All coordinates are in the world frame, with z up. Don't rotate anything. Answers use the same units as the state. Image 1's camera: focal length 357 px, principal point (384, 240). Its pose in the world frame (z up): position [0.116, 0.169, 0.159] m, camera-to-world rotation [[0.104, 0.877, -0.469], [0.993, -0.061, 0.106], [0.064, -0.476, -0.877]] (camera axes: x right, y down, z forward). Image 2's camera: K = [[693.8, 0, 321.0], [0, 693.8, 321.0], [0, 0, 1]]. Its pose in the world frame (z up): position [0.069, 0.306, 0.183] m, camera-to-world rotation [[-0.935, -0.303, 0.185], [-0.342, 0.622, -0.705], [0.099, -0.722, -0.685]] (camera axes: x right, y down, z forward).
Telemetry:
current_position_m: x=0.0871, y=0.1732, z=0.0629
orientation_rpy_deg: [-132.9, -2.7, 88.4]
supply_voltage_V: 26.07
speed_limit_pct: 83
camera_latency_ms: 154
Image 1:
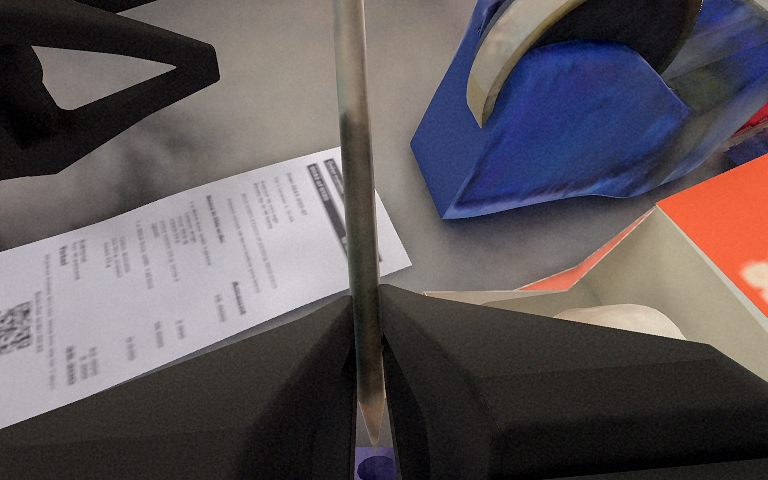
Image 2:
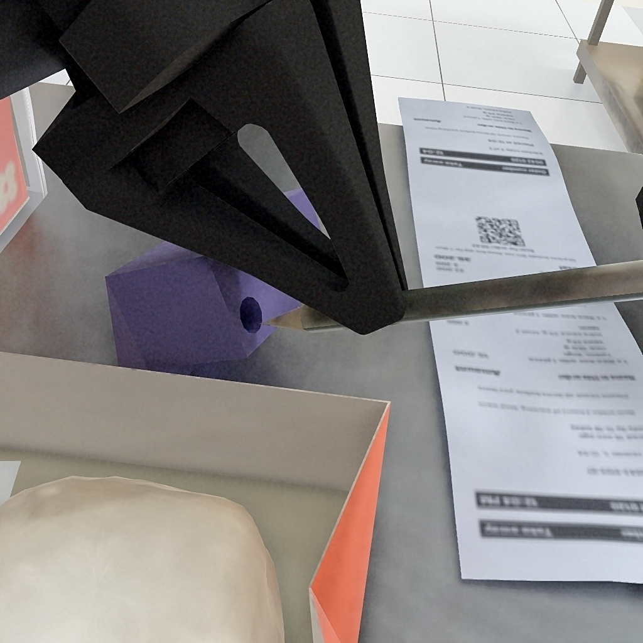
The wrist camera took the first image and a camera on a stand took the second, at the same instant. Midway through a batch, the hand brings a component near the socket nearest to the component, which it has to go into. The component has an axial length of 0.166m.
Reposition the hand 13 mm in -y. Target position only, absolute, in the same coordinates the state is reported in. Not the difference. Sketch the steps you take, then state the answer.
Now at x=0.0871, y=0.1732, z=0.0629
Move by x=0.0000, y=-0.0130, z=0.0000
x: 0.0871 + 0.0000 = 0.0871
y: 0.1732 - 0.0130 = 0.1602
z: 0.0629 + 0.0000 = 0.0629
Answer: x=0.0871, y=0.1602, z=0.0629

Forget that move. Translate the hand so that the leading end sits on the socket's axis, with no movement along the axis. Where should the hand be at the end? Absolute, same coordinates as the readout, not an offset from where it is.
x=0.0888, y=0.1733, z=0.0658
